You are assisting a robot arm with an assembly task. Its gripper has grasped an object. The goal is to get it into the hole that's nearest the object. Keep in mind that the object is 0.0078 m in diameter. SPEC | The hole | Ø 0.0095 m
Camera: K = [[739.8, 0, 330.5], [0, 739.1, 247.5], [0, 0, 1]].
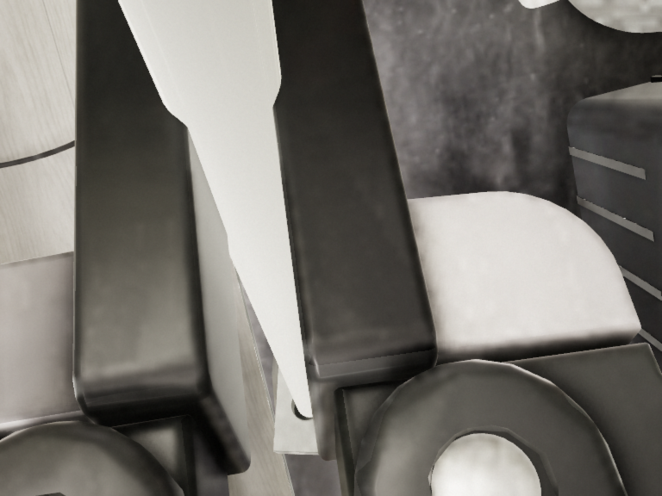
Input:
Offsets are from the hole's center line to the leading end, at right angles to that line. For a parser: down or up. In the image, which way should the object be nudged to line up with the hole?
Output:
up

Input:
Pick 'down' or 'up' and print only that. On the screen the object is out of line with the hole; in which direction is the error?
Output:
down

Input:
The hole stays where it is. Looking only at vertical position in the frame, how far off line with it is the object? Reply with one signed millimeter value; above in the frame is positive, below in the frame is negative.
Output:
-1.2 mm

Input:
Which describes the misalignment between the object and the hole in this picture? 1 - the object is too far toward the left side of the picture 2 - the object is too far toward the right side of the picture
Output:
2

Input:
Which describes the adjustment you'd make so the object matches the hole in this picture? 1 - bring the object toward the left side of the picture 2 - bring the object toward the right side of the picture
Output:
1

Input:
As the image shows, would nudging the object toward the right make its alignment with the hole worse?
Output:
Yes
